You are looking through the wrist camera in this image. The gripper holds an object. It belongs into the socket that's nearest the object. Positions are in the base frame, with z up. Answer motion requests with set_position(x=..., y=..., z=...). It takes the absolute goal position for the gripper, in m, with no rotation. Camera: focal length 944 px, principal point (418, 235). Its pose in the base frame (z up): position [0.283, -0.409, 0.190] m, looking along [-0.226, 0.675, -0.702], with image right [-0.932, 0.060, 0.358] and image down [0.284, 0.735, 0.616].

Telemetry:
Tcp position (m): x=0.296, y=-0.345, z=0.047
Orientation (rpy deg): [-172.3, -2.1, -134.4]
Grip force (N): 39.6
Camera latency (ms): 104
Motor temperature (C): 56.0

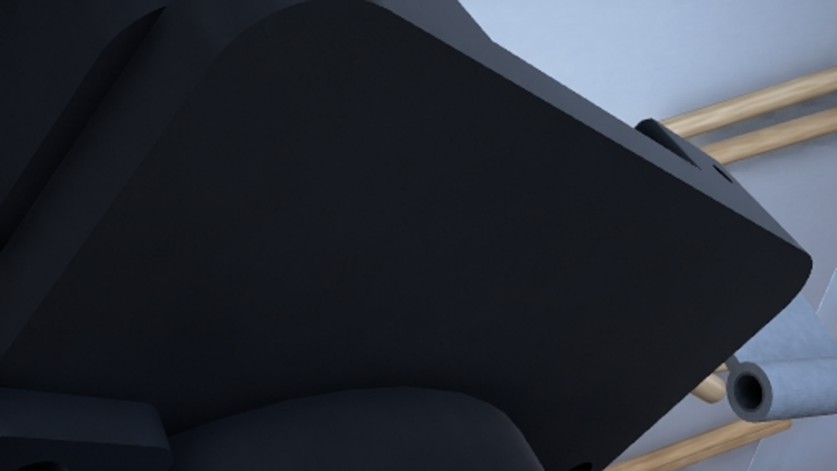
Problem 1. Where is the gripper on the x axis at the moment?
0.296 m
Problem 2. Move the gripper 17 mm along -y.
set_position(x=0.296, y=-0.362, z=0.047)
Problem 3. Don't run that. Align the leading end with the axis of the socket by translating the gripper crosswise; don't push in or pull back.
set_position(x=0.294, y=-0.349, z=0.052)
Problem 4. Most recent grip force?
39.6 N
